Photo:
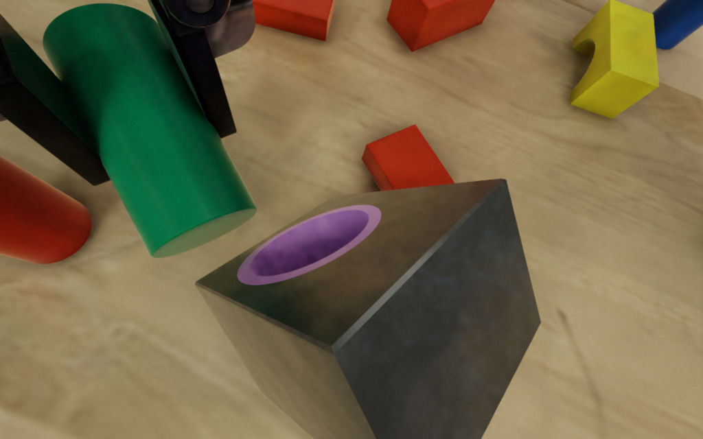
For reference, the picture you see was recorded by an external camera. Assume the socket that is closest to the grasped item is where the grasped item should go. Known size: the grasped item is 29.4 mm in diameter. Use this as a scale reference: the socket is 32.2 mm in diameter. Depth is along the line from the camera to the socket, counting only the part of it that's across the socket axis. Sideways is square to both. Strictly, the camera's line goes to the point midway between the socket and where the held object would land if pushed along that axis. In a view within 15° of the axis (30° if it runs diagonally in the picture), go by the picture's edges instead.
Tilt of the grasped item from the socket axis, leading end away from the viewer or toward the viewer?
toward
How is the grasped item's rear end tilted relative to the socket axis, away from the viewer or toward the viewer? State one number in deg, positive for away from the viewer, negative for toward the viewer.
19.8
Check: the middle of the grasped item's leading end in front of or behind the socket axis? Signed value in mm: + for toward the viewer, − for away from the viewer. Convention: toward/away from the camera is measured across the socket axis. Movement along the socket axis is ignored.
-16.9
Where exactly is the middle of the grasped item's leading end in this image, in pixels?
(208, 233)
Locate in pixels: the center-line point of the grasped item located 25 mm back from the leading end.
(166, 153)
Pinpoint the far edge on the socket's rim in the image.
(295, 227)
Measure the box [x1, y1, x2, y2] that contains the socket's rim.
[249, 210, 368, 276]
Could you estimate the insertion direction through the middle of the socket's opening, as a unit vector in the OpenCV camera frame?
[0.37, 0.88, 0.30]
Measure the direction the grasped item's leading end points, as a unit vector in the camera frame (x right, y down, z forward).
[0.47, 0.88, -0.03]
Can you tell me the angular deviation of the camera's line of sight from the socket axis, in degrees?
72.4 deg
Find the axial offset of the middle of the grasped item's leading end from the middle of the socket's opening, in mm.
9.4 mm
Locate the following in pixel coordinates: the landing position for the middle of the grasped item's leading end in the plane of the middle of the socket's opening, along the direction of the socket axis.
(225, 262)
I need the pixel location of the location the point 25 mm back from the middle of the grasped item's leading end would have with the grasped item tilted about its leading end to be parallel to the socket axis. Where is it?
(159, 147)
